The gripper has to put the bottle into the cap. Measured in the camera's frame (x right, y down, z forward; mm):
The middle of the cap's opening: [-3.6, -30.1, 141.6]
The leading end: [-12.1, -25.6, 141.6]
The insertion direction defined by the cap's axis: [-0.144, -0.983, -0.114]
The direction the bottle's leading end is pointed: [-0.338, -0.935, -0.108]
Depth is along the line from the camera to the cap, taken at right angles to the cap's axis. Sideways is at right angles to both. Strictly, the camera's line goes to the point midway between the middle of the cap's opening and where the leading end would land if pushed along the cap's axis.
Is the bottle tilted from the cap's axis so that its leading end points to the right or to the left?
Left

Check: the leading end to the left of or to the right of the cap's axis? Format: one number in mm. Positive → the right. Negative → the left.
-9.1

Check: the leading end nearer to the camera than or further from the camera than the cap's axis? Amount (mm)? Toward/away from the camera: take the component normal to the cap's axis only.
0.2 mm nearer

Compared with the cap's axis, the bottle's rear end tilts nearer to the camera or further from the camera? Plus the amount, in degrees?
1° nearer
